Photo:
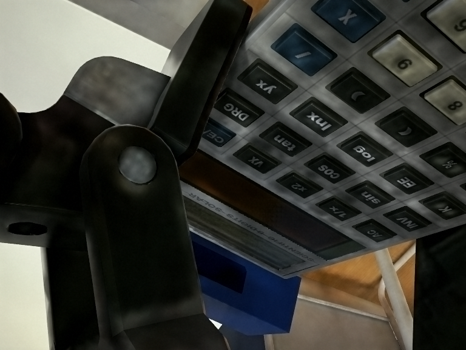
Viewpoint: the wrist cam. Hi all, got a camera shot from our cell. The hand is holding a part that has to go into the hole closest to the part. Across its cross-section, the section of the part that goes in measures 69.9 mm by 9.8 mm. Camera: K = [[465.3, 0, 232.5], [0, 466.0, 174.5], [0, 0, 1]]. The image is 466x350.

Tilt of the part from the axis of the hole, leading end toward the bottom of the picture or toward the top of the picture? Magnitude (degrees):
Down, 1.5°
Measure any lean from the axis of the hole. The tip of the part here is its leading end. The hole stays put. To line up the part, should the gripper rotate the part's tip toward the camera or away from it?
Rotate the tip 4.5° away from the camera.
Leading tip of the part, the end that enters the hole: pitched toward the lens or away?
Toward the lens
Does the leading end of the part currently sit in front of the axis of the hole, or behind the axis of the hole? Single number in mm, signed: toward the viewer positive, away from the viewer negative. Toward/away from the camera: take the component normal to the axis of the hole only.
0
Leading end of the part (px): [205, 225]
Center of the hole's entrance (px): [169, 244]
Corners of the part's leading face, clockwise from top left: [114, 162], [289, 256], [285, 279], [103, 187]
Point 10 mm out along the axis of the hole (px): [180, 239]
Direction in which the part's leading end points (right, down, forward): [-0.54, 0.36, 0.76]
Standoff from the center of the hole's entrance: 31 mm
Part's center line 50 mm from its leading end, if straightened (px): [298, 178]
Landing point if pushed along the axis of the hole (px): [168, 243]
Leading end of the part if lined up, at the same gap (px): [206, 226]
